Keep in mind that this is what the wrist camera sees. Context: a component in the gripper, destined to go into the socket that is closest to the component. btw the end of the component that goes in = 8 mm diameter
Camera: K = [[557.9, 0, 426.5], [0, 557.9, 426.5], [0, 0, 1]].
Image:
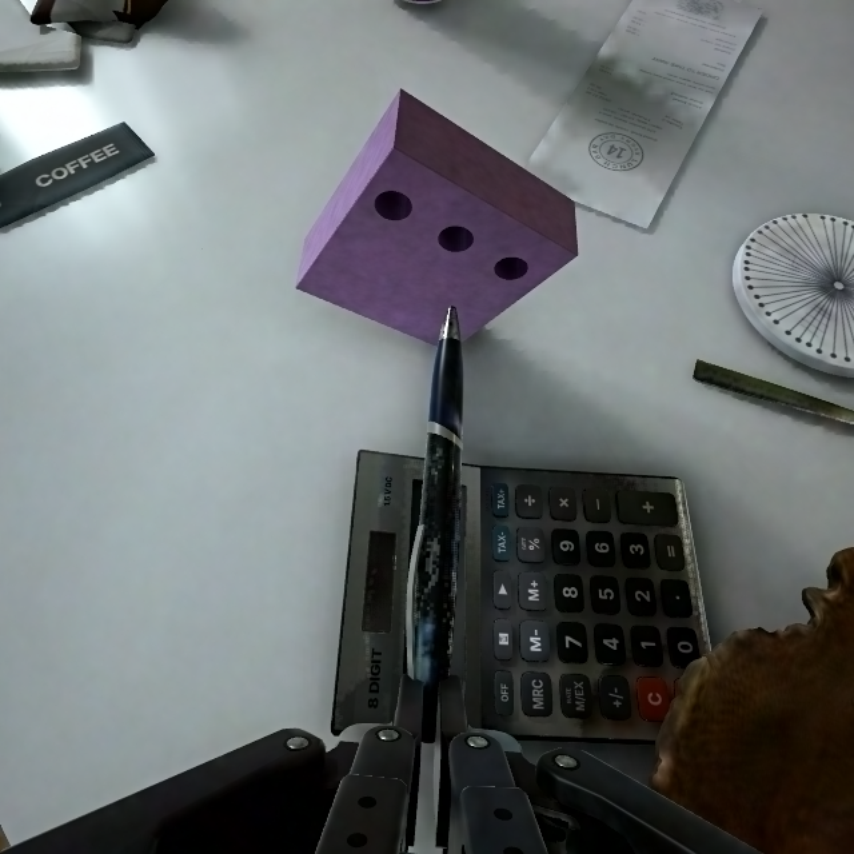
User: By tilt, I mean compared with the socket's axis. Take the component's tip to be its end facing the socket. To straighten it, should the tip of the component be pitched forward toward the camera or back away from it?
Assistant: The tip should be pitched back away from the camera.
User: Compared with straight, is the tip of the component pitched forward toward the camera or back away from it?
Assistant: The tip is pitched forward toward the camera.
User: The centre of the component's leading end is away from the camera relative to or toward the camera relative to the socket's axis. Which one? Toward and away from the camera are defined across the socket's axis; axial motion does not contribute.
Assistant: away
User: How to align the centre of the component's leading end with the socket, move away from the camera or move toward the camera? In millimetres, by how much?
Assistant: toward, 6 mm
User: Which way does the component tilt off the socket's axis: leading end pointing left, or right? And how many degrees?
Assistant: 0°
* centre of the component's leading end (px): [451, 308]
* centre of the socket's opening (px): [455, 239]
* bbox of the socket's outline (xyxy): [437, 226, 473, 252]
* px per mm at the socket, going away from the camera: 1.9
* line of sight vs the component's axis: 58°
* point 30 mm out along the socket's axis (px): [452, 304]
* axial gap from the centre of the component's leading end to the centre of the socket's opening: 27 mm
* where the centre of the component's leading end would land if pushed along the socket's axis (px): [454, 251]
